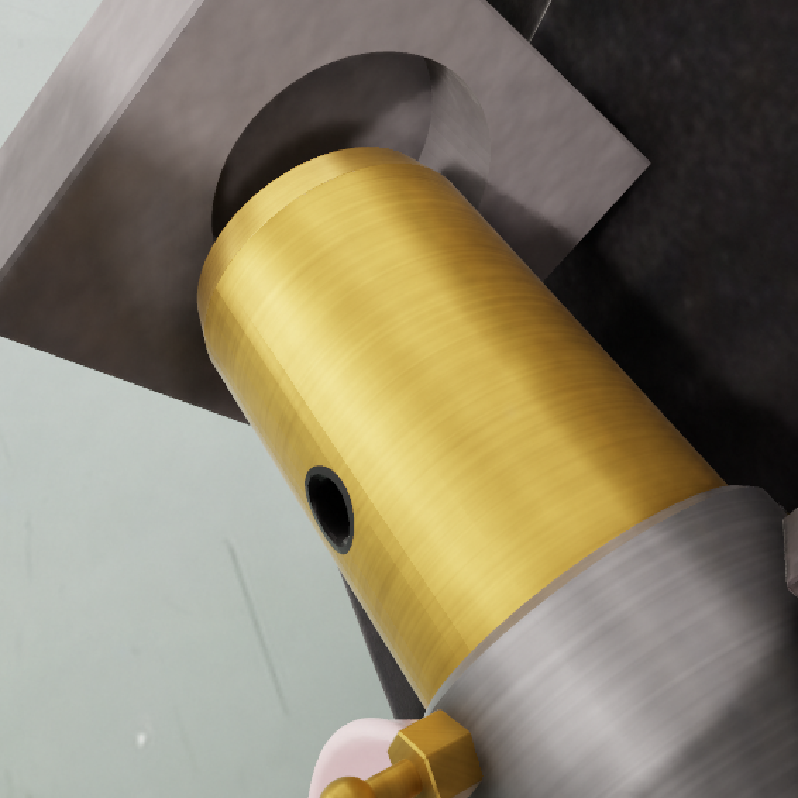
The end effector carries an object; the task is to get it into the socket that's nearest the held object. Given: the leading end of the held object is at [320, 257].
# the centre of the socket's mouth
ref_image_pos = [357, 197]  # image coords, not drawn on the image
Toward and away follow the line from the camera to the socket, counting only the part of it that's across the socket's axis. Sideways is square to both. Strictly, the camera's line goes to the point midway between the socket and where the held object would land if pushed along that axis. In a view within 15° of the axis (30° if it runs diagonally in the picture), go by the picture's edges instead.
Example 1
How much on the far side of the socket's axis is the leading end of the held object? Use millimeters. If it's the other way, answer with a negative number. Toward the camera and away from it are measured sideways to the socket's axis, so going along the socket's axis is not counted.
+1

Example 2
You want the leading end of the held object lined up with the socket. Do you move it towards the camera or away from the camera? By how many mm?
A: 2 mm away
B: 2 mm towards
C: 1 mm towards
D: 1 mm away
C

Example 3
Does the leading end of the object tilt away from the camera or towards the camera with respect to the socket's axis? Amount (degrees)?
towards, 11°

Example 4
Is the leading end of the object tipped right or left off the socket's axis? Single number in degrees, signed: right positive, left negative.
-1

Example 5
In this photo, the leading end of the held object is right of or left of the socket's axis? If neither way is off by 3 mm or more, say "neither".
left

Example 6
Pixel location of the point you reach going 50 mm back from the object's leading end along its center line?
[485, 478]

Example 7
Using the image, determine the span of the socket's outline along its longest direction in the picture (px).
307 px

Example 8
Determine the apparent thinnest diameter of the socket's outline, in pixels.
234 px

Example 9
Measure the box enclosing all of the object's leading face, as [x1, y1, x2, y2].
[194, 144, 433, 355]

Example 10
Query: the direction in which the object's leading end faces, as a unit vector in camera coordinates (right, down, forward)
[-0.51, -0.69, 0.52]

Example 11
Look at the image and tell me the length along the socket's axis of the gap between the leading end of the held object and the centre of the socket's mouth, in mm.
5 mm

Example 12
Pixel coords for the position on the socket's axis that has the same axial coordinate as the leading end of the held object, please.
[371, 213]

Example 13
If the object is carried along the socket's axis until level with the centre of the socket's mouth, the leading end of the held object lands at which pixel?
[307, 240]
